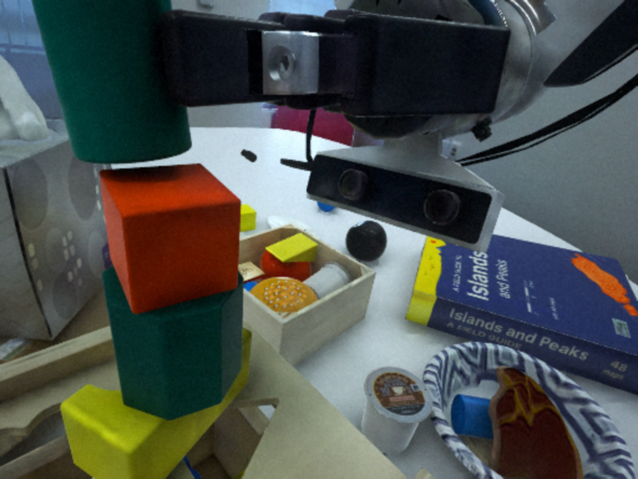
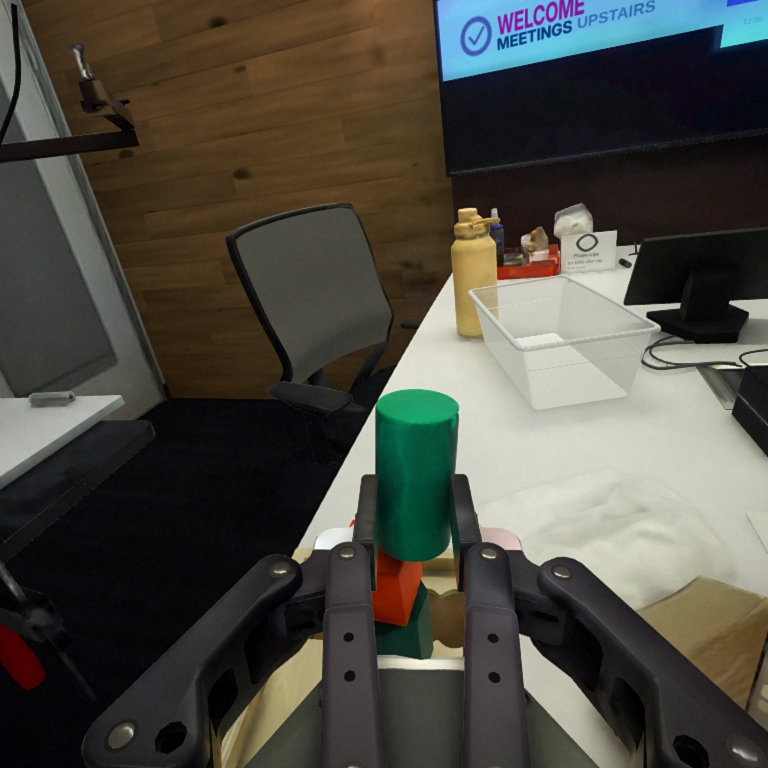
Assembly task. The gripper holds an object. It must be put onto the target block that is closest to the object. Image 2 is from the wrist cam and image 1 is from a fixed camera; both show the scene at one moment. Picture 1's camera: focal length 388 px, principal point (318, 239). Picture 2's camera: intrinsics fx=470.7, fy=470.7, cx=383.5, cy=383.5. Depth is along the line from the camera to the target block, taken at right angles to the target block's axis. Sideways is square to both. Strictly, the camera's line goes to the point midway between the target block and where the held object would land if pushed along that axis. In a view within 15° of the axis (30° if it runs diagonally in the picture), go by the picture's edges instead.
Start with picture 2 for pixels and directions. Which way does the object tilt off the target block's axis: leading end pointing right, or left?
Left
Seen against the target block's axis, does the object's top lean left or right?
Right
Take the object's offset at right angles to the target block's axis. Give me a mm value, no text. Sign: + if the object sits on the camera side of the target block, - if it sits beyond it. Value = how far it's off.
3.2
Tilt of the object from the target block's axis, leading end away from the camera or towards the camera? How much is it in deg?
Towards, 2°
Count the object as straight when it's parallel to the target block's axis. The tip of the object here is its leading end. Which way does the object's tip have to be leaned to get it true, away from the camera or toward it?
Away
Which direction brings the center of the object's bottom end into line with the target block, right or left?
Left
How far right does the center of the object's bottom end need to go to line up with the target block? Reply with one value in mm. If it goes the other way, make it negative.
-16.8
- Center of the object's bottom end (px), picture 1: (136, 151)
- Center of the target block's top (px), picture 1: (168, 183)
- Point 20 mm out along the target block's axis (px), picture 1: (165, 104)
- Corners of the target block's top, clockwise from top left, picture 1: (97, 168), (201, 161), (243, 199), (121, 213)
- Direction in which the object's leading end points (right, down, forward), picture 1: [0.01, 0.90, 0.43]
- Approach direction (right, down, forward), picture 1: [-0.14, 0.87, 0.47]
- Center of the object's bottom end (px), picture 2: (412, 536)
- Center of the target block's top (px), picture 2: (373, 544)
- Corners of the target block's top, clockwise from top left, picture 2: (352, 517), (416, 524), (398, 576), (327, 566)
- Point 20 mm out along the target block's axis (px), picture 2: (365, 507)
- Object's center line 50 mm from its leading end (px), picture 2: (416, 428)
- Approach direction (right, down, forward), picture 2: [0.14, 0.89, 0.42]
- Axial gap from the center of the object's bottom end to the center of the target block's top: 3.5 mm
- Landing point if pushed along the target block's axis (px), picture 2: (413, 542)
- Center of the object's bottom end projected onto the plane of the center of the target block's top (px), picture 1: (137, 163)
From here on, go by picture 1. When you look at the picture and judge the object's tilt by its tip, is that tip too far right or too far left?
The tip is too far right.
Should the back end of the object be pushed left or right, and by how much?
Right, 7°
